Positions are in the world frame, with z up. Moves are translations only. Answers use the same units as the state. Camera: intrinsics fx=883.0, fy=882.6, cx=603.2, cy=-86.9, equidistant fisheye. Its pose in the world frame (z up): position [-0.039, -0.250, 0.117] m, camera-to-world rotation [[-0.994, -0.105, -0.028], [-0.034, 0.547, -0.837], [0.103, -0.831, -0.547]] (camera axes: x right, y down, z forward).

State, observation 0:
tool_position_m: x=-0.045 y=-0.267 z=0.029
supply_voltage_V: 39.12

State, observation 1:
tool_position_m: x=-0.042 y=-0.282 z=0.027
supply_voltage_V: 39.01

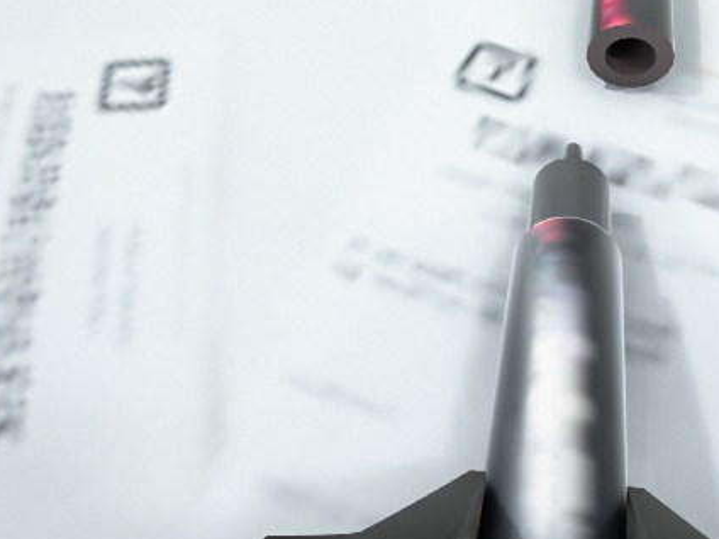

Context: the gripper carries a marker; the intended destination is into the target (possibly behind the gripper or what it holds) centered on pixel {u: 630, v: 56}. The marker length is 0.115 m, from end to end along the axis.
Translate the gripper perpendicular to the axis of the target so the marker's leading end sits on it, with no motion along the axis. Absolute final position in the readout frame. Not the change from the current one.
x=-0.050 y=-0.282 z=0.032
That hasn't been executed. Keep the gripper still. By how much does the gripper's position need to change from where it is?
x=0.000 y=0.000 z=0.000
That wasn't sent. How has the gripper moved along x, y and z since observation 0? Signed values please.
x=0.003 y=-0.015 z=-0.002
